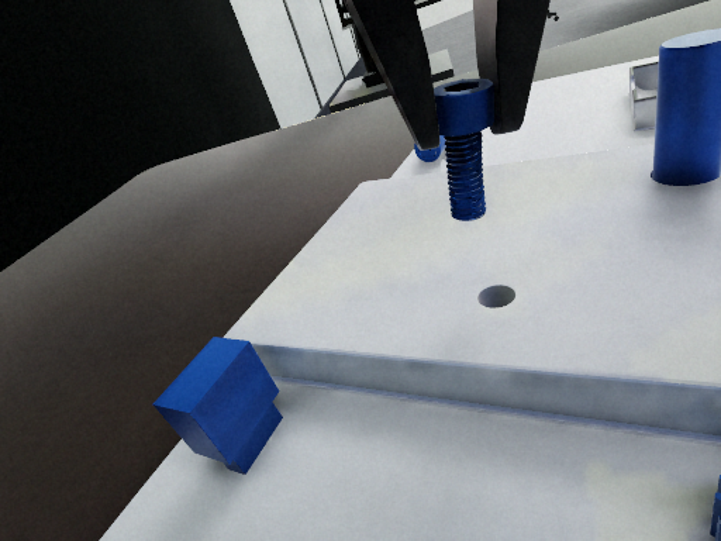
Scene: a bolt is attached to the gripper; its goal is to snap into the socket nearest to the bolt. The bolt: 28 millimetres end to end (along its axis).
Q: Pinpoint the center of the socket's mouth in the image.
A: (496, 295)
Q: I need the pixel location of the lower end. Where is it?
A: (468, 214)
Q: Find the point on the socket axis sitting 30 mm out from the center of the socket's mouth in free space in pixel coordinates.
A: (474, 184)
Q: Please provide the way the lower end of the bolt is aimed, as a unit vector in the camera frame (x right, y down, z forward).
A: [0.19, 0.83, 0.53]
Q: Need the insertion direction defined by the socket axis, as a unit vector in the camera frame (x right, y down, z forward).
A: [0.30, 0.81, 0.50]
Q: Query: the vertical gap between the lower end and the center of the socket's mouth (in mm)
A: 21.6
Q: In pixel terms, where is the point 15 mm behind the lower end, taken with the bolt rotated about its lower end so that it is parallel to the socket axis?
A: (455, 152)
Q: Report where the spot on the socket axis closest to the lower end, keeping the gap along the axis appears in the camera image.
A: (481, 219)
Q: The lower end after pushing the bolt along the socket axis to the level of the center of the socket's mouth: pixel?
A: (483, 289)
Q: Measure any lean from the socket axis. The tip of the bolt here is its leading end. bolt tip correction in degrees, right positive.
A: 7
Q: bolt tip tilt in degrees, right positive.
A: -7
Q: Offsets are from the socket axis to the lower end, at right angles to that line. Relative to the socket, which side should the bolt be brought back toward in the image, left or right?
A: Right
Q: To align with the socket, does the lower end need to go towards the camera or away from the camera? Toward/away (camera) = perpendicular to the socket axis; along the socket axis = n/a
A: towards
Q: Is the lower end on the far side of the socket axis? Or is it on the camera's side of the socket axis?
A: far side
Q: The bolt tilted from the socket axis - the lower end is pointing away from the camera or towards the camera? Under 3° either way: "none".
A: none
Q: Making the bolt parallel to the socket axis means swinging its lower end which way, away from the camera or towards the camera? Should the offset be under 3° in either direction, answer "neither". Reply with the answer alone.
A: neither
